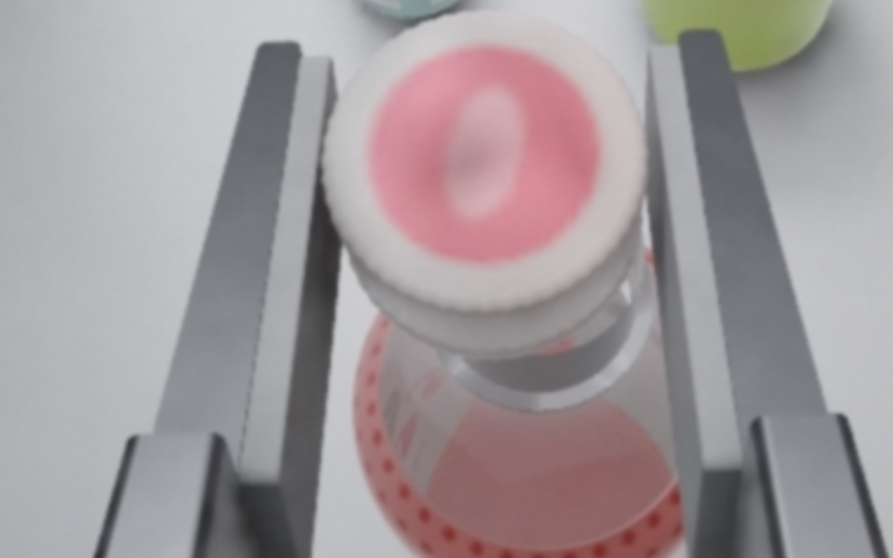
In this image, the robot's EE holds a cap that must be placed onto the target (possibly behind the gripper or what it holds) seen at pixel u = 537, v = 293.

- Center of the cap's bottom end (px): (492, 212)
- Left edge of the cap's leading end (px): (343, 223)
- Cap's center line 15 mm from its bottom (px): (486, 162)
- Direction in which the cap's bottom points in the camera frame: [0.01, 0.39, 0.92]
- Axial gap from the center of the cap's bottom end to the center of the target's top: 42 mm
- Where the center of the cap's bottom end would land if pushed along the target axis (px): (505, 334)

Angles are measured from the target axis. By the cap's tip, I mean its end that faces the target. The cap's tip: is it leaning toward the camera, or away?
away

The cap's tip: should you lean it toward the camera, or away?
toward

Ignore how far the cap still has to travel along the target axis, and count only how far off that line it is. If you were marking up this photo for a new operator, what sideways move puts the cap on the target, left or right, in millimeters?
Right, 5 mm

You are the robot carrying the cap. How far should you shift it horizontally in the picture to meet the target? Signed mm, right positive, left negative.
+5 mm

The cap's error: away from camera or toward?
Toward the camera.
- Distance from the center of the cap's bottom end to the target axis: 7 mm
